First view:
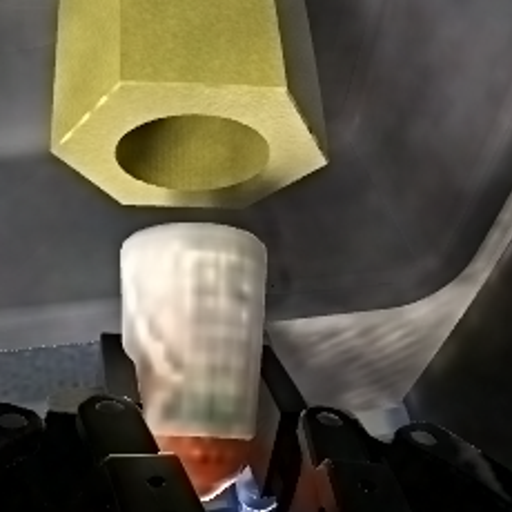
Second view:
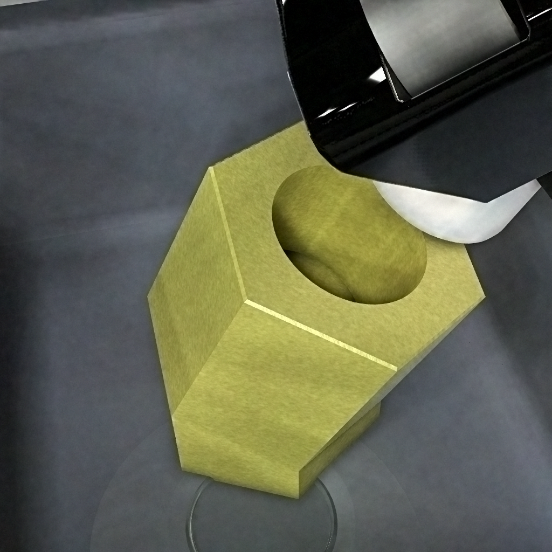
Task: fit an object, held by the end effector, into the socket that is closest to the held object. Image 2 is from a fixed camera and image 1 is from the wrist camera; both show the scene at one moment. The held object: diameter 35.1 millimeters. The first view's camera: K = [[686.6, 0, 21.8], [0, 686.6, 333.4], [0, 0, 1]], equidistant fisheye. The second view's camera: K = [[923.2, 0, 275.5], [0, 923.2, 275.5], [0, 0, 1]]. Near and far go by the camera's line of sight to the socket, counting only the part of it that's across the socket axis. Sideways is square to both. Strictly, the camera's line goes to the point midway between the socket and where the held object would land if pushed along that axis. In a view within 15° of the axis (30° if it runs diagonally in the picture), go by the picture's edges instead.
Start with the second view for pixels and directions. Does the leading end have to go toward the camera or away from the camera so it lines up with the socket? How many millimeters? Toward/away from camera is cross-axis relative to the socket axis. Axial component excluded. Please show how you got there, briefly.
The second view: leading end at (432, 178), socket at (351, 231)
The first view: leading end at (193, 243), socket at (192, 156)
Let g be the gap along the axis, d the offset away from the second view's camera, and s the offset to the right in the second view
s ≈ 6.9 mm
In the second view it looks 18.7 mm out along the axis: 0.71 g + 0.7 d - 0.02 s = 18.7
In the first view it looks -0.1 mm across the axis (right is positive): 0.62 d - 0.79 s = -0.1
Solving: g = 18.0 mm, d = 8.6 mm
=> toward, 8.6 mm

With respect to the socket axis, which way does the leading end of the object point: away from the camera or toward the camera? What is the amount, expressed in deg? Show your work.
If it were straight, the object would be seen about 51° from end-on
It's seen about 53° from end-on
Its back end leans 53 - 51 = 2° away from the camera, so its leading end points toward the camera
=> toward, 2 degrees

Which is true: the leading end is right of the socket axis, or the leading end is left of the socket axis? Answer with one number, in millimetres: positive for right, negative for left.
6.9

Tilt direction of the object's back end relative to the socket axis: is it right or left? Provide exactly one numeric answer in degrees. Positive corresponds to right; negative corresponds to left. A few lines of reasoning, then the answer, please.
Leading end at (432, 178)
10 mm back along its center line: (459, 147)
If it were straight, that would be at (456, 147)
The difference has a component of 2.6 px right
At about 5.04 px/mm, that's 2.6 / 5.04 = 0.5 mm
Its back end leans asin(0.5 / 10) = 3° that way, so its leading end points left
=> 3
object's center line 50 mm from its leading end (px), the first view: (187, 455)
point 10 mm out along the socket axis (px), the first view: (193, 194)
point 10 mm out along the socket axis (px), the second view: (371, 203)
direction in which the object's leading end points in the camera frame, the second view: [-0.42, 0.53, 0.74]
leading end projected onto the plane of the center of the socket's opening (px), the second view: (392, 228)
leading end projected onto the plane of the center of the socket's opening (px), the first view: (192, 177)
